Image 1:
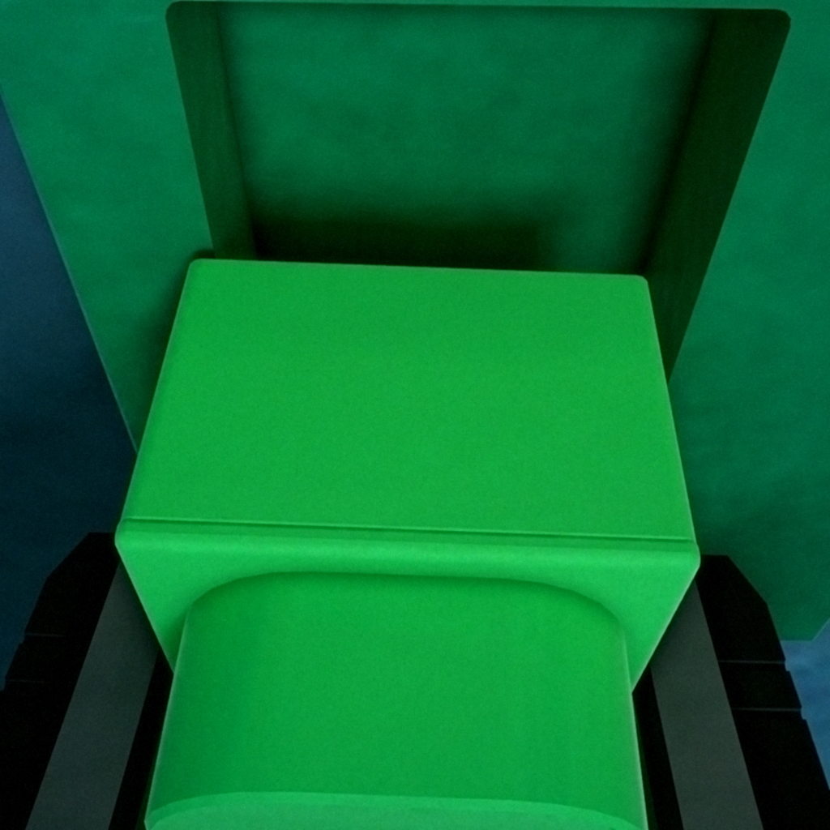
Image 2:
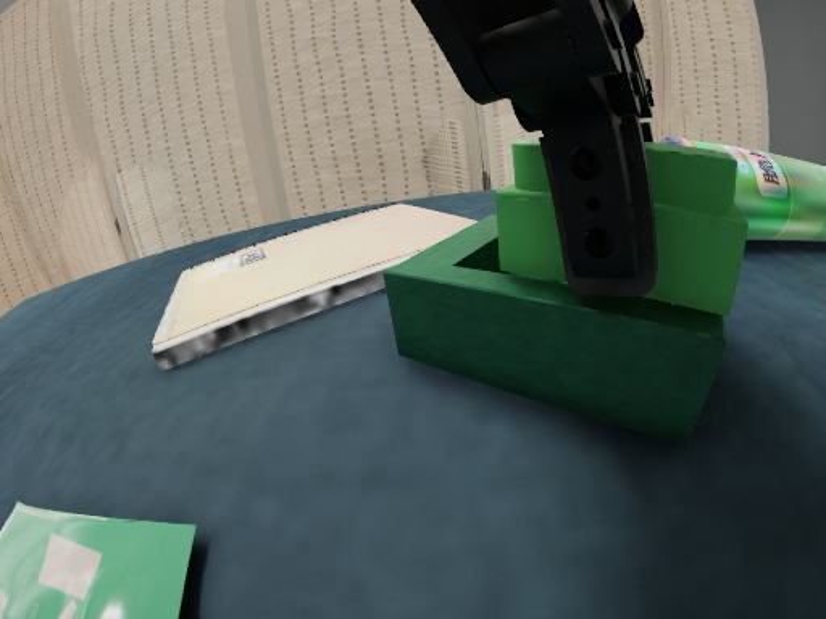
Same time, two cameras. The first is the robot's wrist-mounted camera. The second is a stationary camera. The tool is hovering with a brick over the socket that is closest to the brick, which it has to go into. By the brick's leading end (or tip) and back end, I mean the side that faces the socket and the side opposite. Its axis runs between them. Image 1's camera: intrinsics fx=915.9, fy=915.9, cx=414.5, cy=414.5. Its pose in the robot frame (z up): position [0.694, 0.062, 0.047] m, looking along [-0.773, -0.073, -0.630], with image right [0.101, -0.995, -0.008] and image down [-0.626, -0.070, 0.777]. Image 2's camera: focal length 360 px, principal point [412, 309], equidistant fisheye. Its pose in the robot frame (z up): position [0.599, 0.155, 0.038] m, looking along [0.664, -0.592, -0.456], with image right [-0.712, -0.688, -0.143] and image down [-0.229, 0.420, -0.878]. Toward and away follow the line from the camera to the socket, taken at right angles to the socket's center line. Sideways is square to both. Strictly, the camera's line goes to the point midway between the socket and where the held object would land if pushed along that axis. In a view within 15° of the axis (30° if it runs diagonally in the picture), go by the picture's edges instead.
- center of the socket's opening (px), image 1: [453, 395]
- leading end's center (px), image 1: [409, 514]
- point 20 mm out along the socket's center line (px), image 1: [458, 613]
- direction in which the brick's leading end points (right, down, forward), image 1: [0.03, -0.78, 0.63]
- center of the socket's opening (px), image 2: [571, 260]
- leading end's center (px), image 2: [619, 267]
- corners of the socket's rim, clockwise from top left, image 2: [451, 265], [500, 234], [677, 258], [676, 305]
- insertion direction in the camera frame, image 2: [0.14, 0.88, 0.46]
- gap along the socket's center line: 1.7 mm
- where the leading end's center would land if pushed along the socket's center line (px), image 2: [619, 272]
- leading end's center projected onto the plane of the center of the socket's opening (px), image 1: [410, 500]
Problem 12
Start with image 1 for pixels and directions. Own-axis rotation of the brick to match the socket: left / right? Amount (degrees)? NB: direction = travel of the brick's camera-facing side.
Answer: 1 degree left
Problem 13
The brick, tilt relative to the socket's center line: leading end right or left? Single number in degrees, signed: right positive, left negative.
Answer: +1
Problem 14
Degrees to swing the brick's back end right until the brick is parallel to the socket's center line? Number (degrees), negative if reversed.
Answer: +1
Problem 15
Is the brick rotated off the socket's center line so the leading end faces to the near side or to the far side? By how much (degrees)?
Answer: 0 degrees
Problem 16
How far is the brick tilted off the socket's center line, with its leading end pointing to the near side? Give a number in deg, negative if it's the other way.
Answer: 0
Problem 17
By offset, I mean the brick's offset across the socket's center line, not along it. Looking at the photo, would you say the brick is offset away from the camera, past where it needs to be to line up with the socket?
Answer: Yes
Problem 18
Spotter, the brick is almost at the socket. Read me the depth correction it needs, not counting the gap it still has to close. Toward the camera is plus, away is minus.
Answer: +15.8 mm
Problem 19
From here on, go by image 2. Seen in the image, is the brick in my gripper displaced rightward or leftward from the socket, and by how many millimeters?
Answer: Rightward, 14.9 mm
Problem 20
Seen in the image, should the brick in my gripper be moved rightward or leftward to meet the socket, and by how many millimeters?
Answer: Leftward, 14.9 mm
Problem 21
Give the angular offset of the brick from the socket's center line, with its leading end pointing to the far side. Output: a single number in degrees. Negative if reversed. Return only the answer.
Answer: +1
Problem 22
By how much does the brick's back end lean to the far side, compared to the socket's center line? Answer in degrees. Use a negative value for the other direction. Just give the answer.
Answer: -1
